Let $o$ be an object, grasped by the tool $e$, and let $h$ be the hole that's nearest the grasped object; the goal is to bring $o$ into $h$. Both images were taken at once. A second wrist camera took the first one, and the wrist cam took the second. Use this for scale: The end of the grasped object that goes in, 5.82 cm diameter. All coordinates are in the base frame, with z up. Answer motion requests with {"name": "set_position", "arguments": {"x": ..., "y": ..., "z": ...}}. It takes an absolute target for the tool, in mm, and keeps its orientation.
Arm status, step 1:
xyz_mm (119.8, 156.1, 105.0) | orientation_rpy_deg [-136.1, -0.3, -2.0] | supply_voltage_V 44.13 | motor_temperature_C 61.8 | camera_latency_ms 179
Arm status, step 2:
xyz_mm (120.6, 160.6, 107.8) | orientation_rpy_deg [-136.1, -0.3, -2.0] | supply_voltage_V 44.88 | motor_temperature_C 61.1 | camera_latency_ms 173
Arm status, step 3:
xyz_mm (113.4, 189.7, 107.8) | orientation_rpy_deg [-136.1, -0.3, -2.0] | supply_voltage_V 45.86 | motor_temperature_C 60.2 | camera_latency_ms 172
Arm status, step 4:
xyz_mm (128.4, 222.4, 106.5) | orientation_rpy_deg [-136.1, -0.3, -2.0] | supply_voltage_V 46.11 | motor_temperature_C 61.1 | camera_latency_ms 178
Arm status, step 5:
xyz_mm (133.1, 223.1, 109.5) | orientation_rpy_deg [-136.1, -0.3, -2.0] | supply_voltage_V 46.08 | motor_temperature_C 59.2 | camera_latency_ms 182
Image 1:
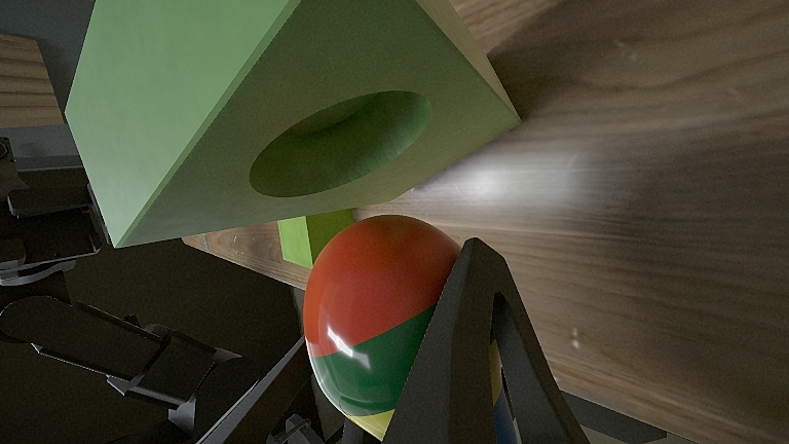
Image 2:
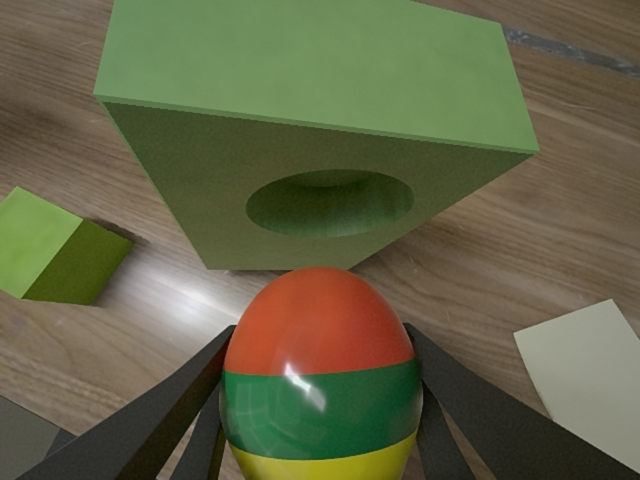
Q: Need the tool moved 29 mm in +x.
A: {"name": "set_position", "arguments": {"x": 162.1, "y": 223.1, "z": 109.5}}

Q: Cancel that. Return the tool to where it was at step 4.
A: {"name": "set_position", "arguments": {"x": 128.4, "y": 222.4, "z": 106.5}}
